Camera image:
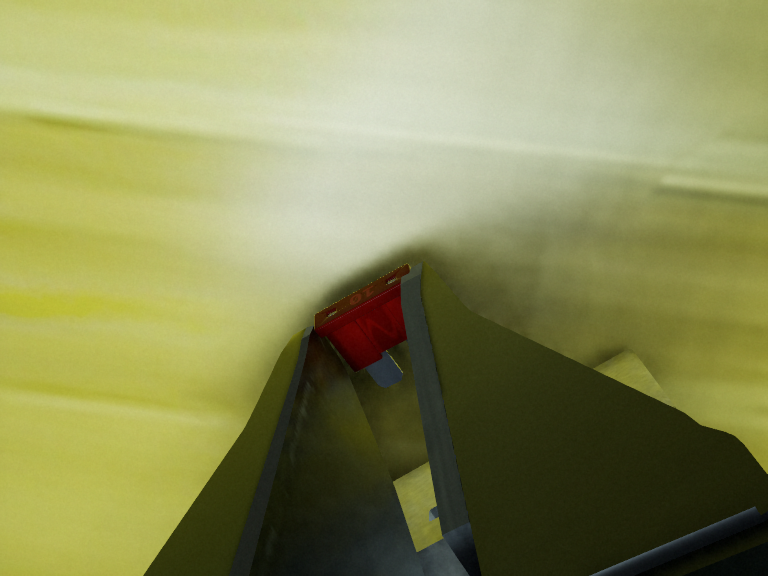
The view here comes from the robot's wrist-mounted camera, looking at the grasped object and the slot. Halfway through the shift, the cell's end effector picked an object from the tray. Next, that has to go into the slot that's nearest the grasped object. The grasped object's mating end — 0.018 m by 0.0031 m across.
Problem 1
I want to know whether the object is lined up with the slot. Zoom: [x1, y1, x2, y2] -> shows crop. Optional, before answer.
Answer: [240, 246, 570, 576]
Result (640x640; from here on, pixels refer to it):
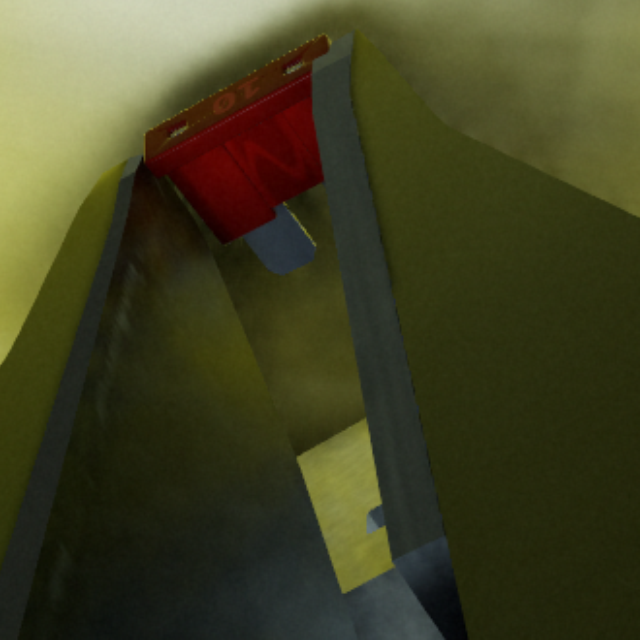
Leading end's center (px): [340, 244]
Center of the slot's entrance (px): [450, 477]
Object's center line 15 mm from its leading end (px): [259, 133]
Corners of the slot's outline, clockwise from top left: [366, 512], [535, 419], [540, 441], [366, 535]
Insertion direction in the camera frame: [0.56, 0.81, 0.17]
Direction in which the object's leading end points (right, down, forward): [0.51, 0.72, 0.47]
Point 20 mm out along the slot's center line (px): [334, 311]
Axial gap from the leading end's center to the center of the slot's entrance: 23.3 mm
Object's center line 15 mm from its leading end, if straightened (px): [252, 116]
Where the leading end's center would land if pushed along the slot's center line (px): [471, 432]
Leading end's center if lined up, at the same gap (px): [314, 283]

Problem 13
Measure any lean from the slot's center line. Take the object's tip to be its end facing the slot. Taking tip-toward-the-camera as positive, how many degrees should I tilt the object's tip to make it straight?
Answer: 18 degrees

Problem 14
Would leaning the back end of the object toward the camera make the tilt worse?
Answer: Yes

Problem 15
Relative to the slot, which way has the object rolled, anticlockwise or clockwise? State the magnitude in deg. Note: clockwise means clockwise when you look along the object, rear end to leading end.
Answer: Clockwise, 1 degree

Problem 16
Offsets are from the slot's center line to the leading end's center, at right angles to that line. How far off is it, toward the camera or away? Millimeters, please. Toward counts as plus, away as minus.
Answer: -5.2 mm
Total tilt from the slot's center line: 18 degrees
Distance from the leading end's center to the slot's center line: 6.6 mm
